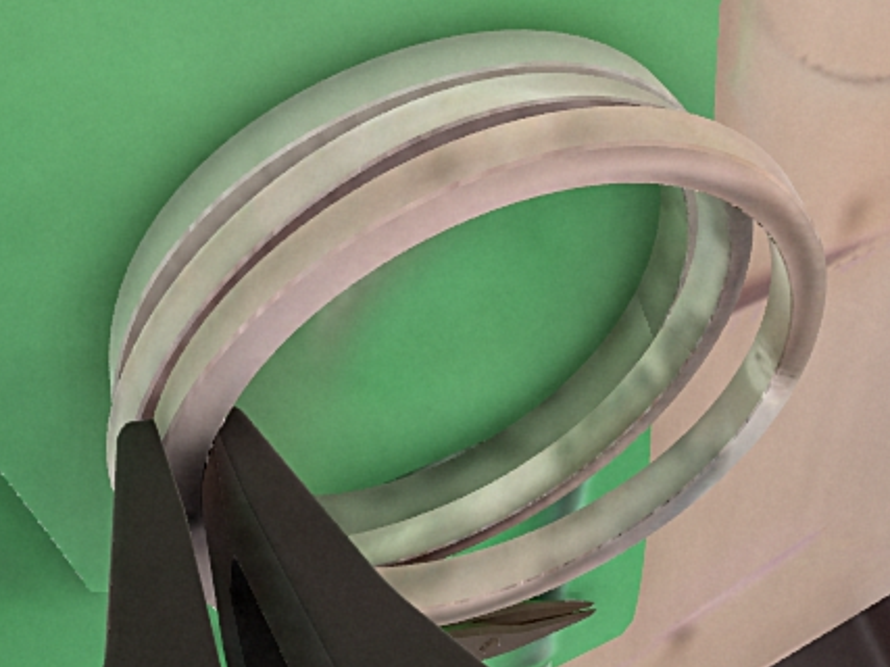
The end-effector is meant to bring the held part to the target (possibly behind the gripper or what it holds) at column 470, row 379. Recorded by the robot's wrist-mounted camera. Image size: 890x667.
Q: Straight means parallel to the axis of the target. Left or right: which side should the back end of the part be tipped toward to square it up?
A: Right

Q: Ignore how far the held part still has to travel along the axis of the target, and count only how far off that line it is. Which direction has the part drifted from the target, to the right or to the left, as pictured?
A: It has drifted to the right.

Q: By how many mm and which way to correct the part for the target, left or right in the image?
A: 3 mm left
